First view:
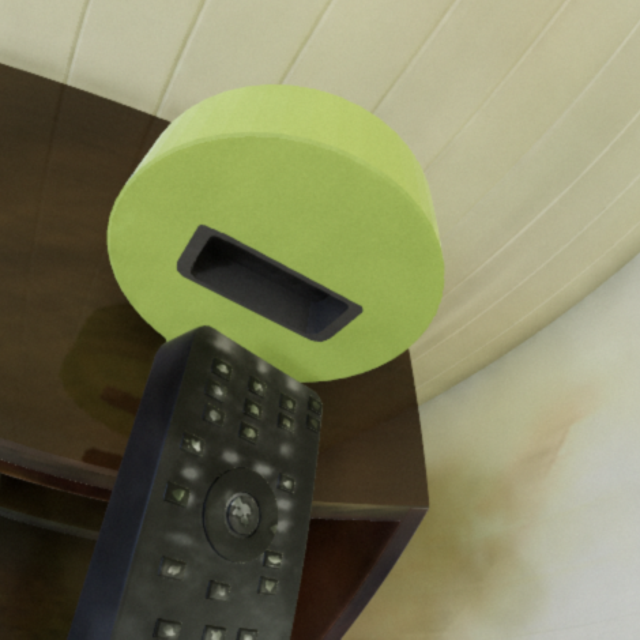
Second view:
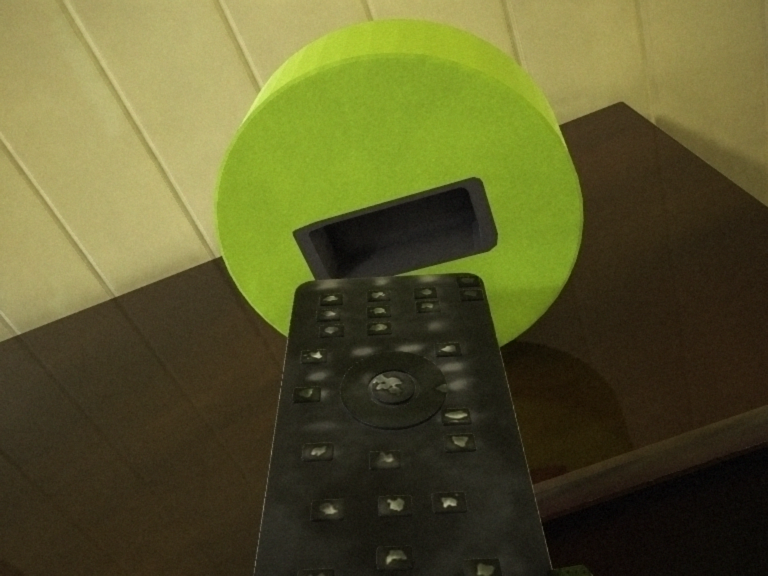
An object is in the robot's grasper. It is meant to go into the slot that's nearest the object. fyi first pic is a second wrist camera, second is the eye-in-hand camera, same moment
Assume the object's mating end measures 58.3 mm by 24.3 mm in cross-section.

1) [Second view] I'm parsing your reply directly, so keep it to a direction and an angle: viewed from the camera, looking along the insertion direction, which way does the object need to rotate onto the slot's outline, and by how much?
counterclockwise 17°
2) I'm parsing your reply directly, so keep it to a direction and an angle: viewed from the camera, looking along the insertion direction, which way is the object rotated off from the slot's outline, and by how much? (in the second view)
clockwise 17°
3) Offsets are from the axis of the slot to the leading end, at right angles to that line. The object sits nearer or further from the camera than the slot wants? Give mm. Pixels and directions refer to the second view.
Further, 1.5 mm.
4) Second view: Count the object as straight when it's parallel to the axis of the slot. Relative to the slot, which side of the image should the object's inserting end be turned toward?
Right
